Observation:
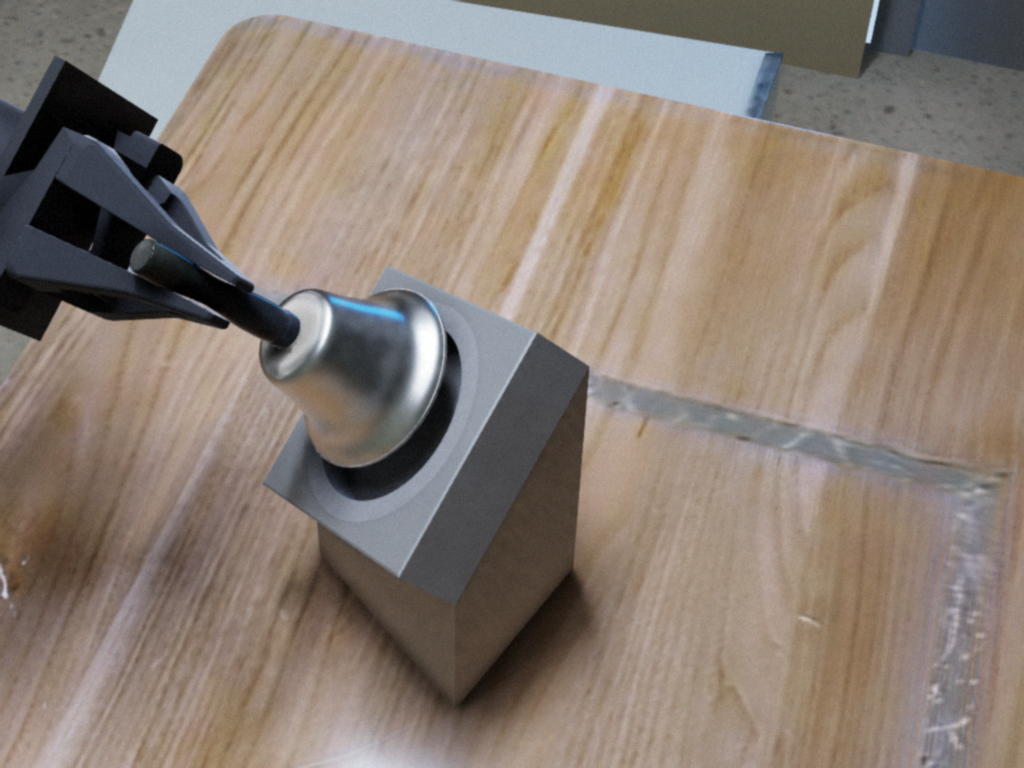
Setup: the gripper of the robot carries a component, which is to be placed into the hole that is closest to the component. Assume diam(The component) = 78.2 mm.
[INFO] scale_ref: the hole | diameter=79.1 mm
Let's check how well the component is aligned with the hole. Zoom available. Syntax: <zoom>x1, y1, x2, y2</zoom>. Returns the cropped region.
<zoom>90, 110, 560, 580</zoom>
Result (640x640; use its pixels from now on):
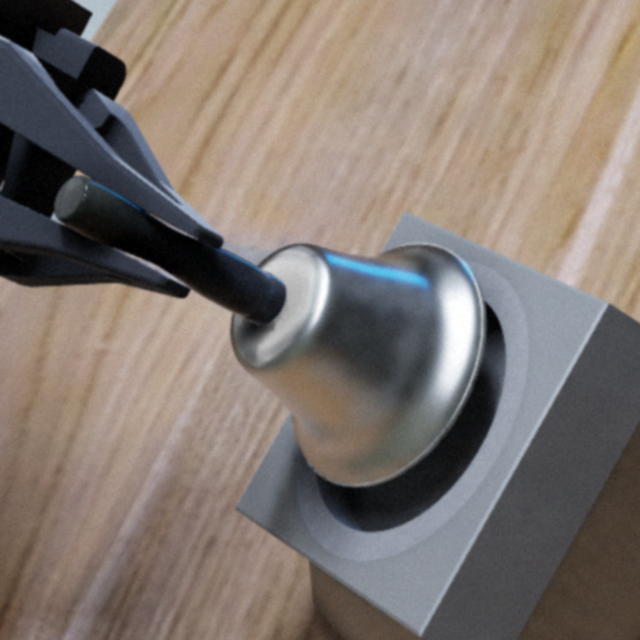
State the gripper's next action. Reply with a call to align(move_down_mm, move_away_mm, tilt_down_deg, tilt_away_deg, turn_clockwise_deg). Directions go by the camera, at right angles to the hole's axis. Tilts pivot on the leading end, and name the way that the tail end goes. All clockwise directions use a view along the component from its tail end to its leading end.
align(8.4, -10.0, -2, 5, 0)
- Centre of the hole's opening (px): [408, 408]
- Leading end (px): [389, 365]
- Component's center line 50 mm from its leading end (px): [271, 302]
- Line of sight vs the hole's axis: 54°
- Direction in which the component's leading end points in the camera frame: [0.63, 0.36, 0.69]
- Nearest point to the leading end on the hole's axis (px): [392, 399]
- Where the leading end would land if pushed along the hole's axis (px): [405, 374]
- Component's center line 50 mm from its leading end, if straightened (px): [266, 294]
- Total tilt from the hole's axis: 5°
